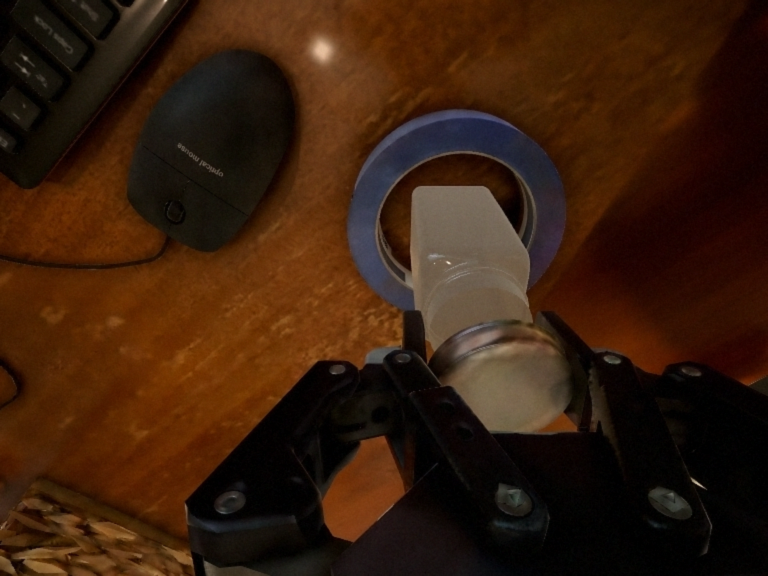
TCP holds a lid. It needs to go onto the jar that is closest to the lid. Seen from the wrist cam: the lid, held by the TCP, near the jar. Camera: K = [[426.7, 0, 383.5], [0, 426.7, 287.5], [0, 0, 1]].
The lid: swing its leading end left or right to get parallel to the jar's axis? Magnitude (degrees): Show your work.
Leading end at (494,372)
10 mm back along its center line: (501,396)
If it were straight, that would be at (500,394)
The difference has a component of 0.4 px right
At about 3.33 px/mm, that's 0.4 / 3.33 = 0.1 mm
Its tail end leans asin(0.1 / 10) = 1° that way, so its leading end points left
Final answer: 1° right

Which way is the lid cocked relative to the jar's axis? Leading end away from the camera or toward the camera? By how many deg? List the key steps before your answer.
If it were straight, the lid would be seen about 43° from end-on
It's seen about 47° from end-on
Its tail end leans 47 - 43 = 4° away from the camera, so its leading end points toward the camera
Final answer: 4° toward

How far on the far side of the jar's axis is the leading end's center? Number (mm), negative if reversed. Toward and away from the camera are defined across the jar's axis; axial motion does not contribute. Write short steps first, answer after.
Leading end at (494,372), jar at (480,332)
Gap along the axis ≈ 15.6 mm
Pushed straight on, it lands at (485,343)
Its miss has a component of 12.0 px away from the camera
Scale that way ≈ 2.24 px/mm
Offset = 12.0 / 2.24 = 5.4 mm
Final answer: +5.4

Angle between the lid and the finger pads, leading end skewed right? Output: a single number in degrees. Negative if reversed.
-2

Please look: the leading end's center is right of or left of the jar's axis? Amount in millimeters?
0.5 mm right
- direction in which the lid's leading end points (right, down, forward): [-0.01, -0.56, 0.83]
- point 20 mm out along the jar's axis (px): (491,370)
